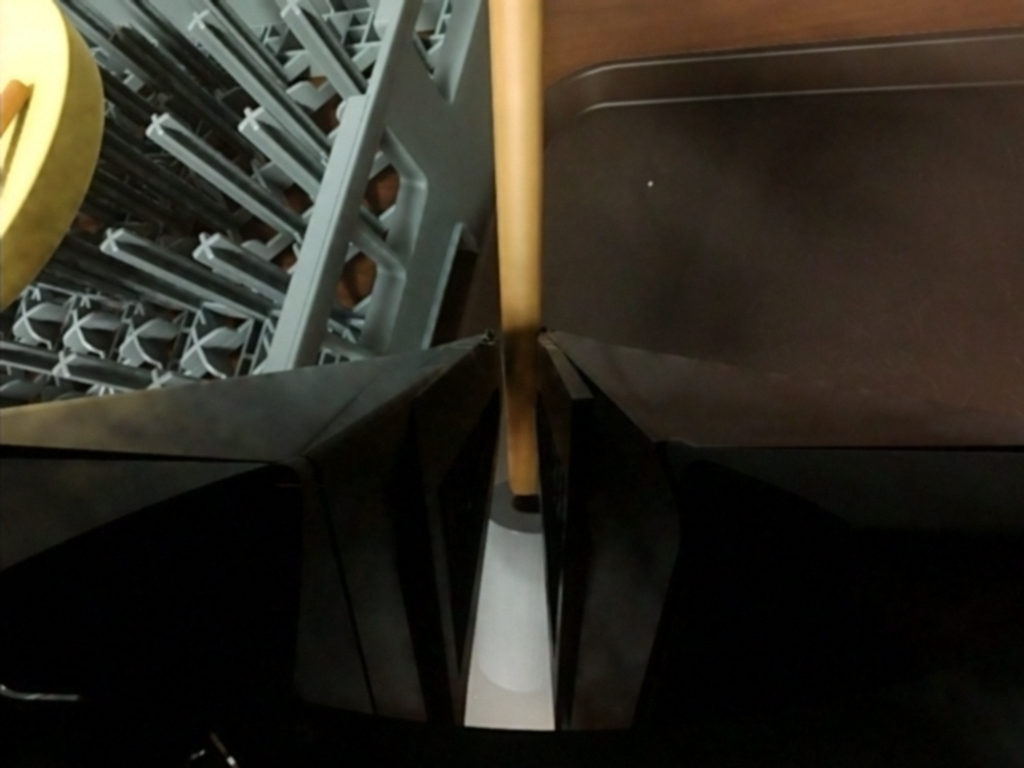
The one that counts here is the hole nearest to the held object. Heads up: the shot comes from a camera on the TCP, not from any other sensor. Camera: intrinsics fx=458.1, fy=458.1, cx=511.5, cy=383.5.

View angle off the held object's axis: 45°
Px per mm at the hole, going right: 3.7
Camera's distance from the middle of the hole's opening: 12.9 cm
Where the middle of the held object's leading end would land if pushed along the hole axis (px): [522, 522]

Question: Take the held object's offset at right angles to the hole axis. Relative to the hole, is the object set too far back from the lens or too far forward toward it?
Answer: Too far forward toward the lens, 9.0 mm.

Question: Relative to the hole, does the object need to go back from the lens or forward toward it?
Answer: Back from the lens, 9.0 mm.
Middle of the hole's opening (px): [530, 503]

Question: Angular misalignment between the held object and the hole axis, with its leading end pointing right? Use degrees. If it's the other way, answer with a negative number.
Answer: 3

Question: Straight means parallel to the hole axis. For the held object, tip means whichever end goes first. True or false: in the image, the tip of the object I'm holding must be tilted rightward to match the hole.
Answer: False
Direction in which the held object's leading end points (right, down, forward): [0.02, 0.85, 0.53]
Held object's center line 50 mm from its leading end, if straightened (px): [536, 280]

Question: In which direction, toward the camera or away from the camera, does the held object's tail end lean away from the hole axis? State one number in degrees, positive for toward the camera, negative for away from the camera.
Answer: 15

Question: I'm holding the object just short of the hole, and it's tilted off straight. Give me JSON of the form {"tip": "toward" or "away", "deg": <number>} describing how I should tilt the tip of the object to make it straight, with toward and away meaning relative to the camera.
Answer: {"tip": "toward", "deg": 15}
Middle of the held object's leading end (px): [524, 486]
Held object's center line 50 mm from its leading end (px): [521, 294]
